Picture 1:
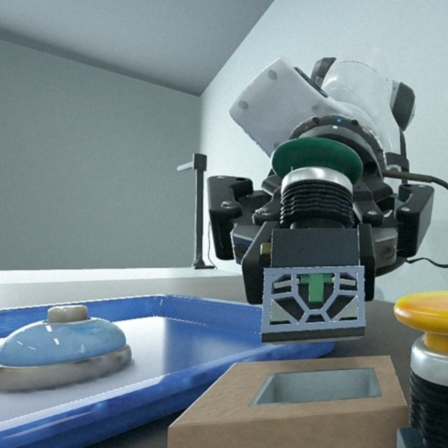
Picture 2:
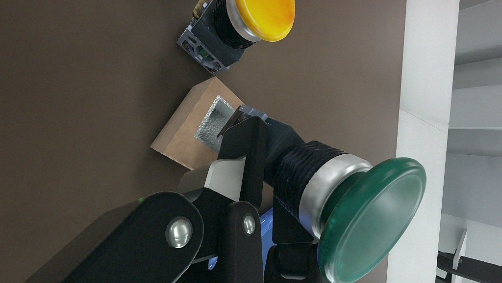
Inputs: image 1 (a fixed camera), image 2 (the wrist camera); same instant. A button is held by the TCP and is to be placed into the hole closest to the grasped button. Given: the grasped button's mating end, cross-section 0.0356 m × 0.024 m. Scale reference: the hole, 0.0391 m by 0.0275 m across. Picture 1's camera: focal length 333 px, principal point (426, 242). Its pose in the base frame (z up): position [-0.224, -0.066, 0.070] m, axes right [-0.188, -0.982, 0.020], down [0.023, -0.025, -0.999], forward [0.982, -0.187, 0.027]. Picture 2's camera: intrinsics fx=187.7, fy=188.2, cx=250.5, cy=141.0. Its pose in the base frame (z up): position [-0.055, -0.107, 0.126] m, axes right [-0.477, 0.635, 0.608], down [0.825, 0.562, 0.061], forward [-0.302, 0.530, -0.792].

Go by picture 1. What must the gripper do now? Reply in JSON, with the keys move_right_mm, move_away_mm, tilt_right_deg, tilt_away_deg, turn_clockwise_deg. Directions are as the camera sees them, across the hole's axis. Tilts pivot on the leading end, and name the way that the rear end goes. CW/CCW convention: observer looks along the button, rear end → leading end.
{"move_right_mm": 2.1, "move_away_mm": -0.2, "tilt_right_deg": 1, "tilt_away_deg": -18, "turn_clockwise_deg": 1}
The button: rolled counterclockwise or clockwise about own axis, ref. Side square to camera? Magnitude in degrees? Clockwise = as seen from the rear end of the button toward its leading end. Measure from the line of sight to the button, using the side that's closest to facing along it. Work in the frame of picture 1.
clockwise, 4°
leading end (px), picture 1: (317, 341)
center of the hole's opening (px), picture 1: (321, 383)
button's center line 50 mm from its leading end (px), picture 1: (319, 219)
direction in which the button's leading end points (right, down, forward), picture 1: [0.08, 0.94, -0.32]
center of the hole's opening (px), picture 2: (231, 134)
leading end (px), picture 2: (247, 137)
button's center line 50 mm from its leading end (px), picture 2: (306, 179)
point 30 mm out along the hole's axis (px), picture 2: (260, 136)
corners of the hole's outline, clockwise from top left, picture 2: (219, 98), (258, 133), (241, 166), (196, 135)
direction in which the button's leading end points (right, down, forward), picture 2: [-0.46, -0.34, 0.82]
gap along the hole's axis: 16.3 mm
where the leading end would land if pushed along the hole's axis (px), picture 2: (233, 136)
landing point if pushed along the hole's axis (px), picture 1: (315, 384)
